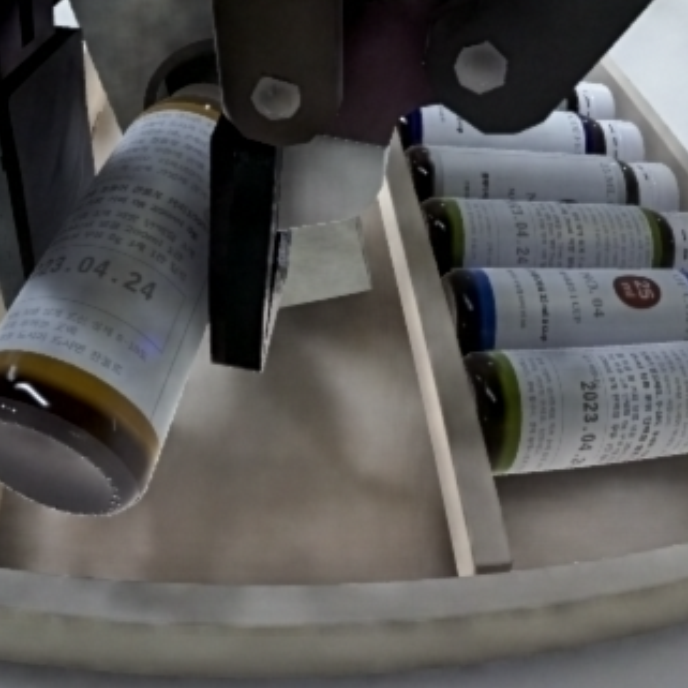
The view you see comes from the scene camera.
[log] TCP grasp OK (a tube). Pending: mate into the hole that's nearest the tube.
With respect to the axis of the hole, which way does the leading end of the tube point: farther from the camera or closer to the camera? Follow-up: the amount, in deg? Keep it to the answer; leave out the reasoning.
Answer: closer, 3 deg

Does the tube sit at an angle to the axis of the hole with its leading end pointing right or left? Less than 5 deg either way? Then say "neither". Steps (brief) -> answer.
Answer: Leading end at (210, 127)
50 mm back along its center line: (103, 335)
If it were straight, that would be at (188, 338)
The difference has a component of 86.4 px left
At about 7.92 px/mm, that's 86.4 / 7.92 = 10.9 mm
Its tail end leans asin(10.9 / 50) = 13° that way, so its leading end points right
Answer: right

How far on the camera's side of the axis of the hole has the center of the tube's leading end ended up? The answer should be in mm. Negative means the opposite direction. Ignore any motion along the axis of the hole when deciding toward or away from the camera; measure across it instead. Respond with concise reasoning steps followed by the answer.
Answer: Leading end at (210, 127), hole at (224, 112)
Gap along the axis ≈ 2.1 mm
Pushed straight in, it lands at (211, 121)
Its miss has a component of 11.0 px farther from the camera
Scale that way ≈ 4.82 px/mm
Offset = 11.0 / 4.82 = 2.3 mm
Answer: -2.3
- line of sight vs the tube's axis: 37 deg
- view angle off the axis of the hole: 30 deg
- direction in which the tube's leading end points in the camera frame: [0.17, -0.57, 0.80]
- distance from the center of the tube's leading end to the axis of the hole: 3.1 mm
